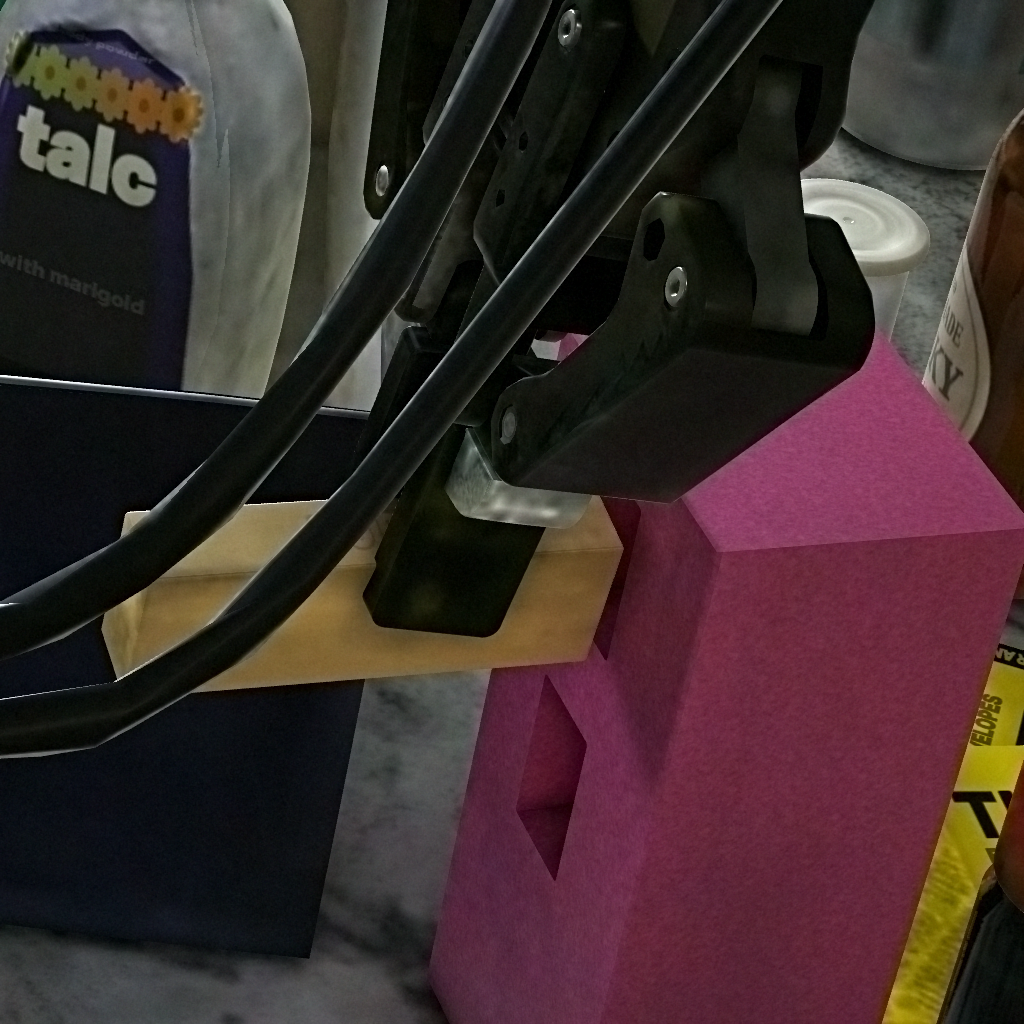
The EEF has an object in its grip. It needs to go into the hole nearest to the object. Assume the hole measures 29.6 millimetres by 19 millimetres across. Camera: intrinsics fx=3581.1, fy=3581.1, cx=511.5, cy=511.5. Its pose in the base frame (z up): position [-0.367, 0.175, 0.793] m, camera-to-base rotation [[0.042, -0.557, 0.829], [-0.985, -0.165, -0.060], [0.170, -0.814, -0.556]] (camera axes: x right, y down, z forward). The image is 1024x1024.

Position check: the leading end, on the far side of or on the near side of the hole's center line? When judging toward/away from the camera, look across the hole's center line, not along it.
Near side
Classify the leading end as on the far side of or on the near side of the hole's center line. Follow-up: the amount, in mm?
Near side, 7.9 mm
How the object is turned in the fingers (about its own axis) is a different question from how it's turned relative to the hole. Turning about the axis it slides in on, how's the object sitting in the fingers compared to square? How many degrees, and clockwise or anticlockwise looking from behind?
8 degrees clockwise
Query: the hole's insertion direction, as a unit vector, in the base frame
[0.39, -0.92, 0.00]
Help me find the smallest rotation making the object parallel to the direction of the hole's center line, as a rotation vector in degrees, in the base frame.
[0, 0, 1]
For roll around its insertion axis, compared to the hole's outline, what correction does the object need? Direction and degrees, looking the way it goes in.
Counterclockwise 9°
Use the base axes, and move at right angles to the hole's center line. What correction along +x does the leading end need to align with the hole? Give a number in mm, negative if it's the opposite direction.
7.4
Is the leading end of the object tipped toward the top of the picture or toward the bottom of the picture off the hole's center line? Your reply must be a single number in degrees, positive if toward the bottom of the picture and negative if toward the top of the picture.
0
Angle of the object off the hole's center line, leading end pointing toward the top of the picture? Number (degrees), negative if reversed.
0
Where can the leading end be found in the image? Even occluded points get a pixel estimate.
(590, 572)
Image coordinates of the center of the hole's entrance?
(601, 552)
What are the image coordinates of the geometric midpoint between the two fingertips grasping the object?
(410, 579)
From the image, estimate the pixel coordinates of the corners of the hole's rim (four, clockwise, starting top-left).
(596, 441), (641, 510), (606, 662), (563, 591)
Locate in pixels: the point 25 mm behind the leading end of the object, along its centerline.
(441, 583)
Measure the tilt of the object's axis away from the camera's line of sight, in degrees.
67 degrees
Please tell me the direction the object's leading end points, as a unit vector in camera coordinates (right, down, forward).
[0.93, -0.06, 0.37]
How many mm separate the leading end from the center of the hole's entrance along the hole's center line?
5.6 mm
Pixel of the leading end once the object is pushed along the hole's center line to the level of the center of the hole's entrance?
(623, 570)
